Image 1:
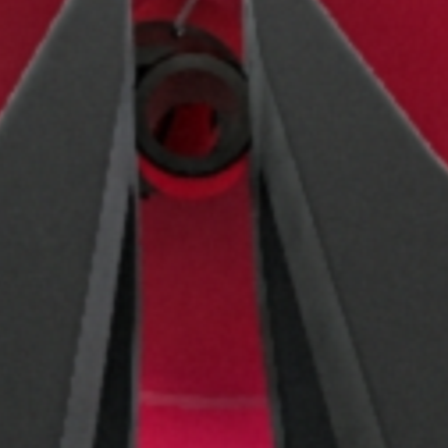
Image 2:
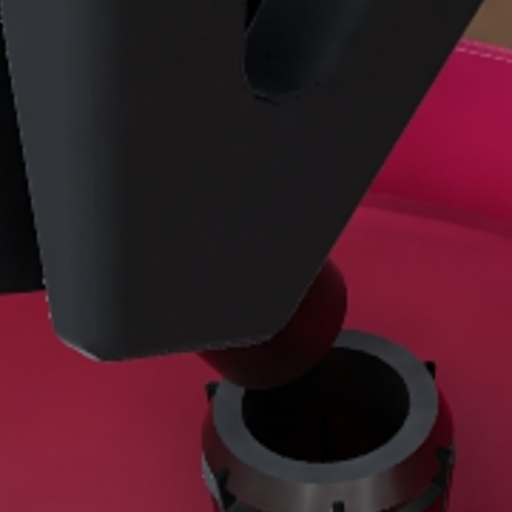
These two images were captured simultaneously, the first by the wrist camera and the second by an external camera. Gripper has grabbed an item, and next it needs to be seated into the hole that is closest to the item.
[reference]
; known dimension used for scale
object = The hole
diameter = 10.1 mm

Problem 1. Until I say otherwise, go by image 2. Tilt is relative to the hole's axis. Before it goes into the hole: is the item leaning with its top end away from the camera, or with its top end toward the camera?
toward
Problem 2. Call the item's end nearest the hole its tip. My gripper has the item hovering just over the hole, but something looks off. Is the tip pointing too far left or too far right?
Too far right.
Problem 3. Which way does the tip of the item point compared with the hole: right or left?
Right
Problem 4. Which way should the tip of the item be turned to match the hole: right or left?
Left
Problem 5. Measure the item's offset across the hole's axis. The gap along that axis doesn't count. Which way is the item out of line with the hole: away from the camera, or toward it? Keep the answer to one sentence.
It is out of line away from the camera.
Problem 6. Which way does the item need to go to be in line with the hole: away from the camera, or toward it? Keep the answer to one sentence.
It needs to go toward the camera.
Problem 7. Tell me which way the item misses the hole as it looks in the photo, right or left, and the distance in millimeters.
Left, 2.4 millimeters
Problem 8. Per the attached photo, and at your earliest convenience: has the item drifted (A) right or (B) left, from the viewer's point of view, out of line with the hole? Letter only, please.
B
